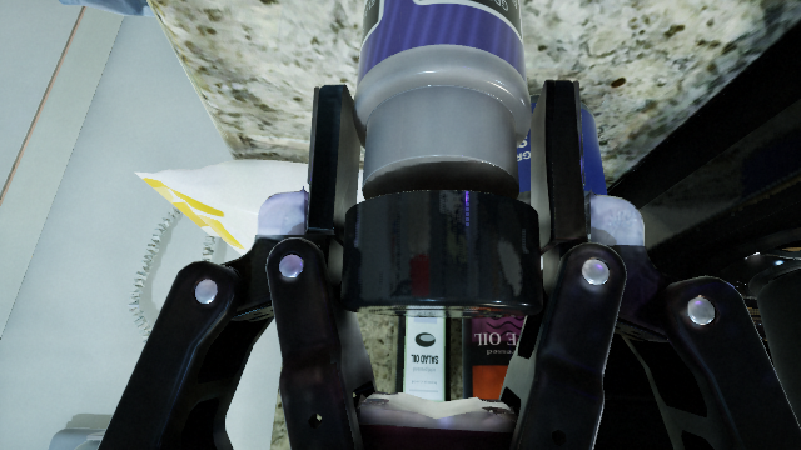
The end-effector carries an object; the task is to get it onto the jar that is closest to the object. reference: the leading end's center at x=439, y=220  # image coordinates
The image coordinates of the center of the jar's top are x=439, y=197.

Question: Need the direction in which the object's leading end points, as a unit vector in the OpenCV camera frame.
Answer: [0.02, -0.97, 0.25]

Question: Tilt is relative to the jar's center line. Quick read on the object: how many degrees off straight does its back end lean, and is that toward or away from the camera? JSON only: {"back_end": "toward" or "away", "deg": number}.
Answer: {"back_end": "away", "deg": 8}

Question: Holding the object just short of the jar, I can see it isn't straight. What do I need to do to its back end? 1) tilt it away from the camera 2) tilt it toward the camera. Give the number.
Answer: 2

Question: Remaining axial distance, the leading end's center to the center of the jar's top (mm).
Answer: 7 mm

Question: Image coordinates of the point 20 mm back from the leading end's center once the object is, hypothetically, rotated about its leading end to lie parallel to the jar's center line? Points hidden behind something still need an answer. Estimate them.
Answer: x=439, y=304

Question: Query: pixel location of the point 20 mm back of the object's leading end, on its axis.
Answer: x=439, y=306

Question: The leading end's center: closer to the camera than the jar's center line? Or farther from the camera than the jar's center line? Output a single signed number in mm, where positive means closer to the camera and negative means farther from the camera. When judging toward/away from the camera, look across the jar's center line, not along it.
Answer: 2

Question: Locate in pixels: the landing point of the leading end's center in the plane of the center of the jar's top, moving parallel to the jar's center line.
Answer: x=440, y=193
